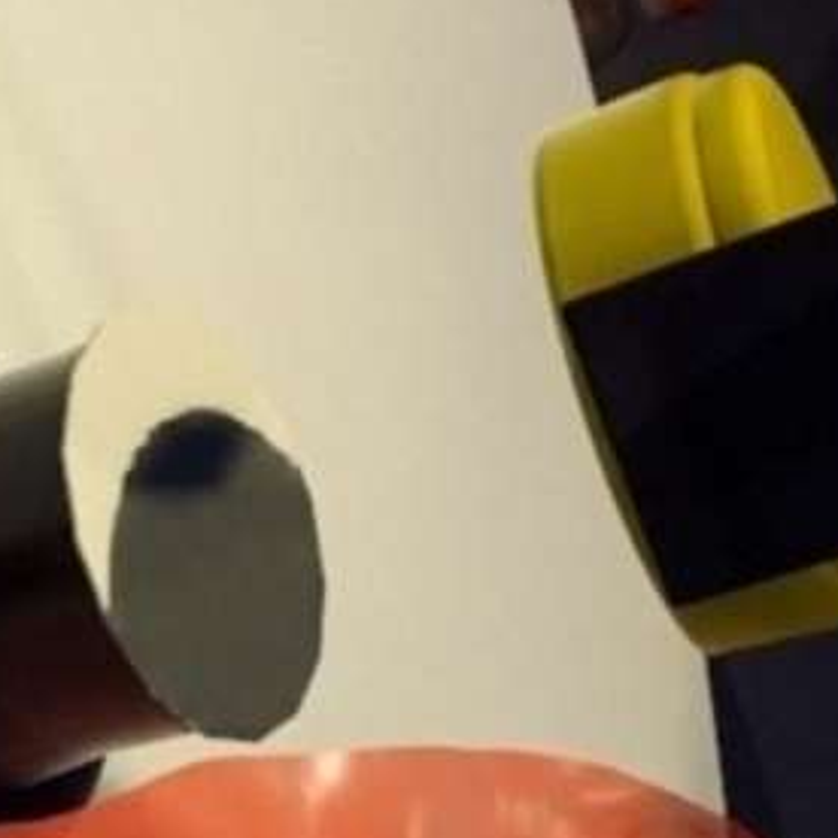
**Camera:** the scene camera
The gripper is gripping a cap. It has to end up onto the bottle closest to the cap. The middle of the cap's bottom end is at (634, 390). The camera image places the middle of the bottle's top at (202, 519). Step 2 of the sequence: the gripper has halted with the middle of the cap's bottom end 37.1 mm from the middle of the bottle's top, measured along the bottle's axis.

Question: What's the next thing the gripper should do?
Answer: Tilt the cap's tail end 12° toward the camera, pivoting on its leading end. Then push it straight on.

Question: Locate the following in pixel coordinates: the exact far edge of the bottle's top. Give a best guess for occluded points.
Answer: (308, 488)

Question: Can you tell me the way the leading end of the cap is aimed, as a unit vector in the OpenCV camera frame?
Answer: [-0.85, 0.28, 0.45]

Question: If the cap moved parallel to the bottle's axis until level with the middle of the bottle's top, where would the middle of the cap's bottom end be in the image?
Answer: (203, 516)
